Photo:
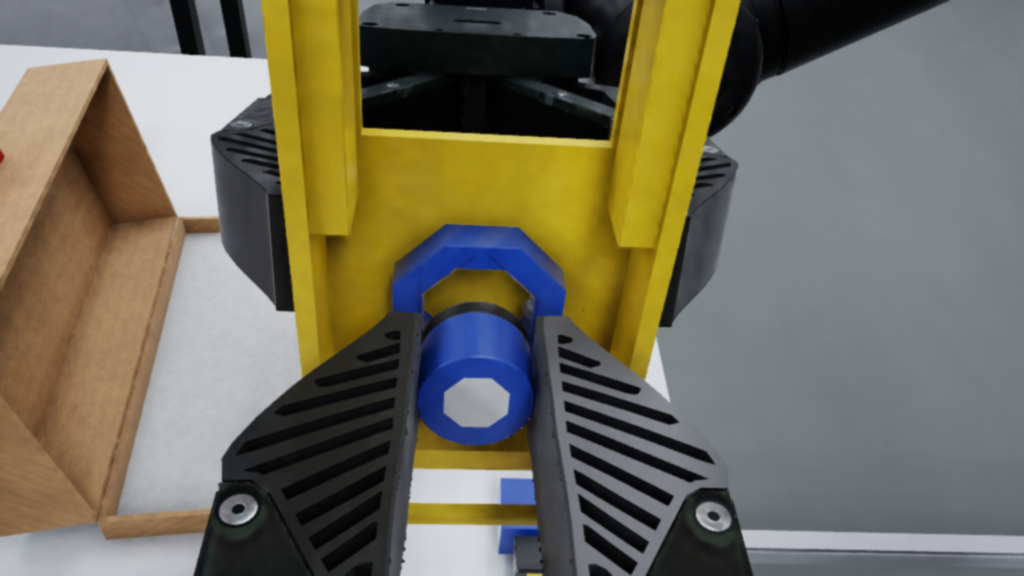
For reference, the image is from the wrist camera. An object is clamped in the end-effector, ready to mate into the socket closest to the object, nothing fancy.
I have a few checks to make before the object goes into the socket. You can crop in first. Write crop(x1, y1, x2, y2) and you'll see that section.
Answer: crop(360, 200, 590, 430)
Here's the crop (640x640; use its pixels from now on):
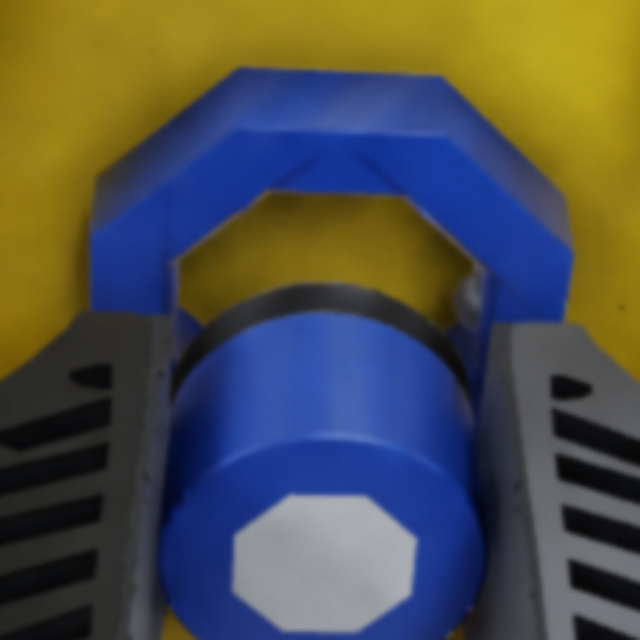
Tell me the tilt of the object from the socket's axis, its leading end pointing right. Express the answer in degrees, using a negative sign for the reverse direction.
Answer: 0
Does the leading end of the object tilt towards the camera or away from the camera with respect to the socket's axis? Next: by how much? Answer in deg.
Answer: 4° away
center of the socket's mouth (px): (326, 325)
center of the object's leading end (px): (319, 387)
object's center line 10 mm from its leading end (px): (321, 474)
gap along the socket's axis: 0.68 cm
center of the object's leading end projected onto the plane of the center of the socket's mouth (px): (318, 328)
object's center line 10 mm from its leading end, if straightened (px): (321, 482)
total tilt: 4°
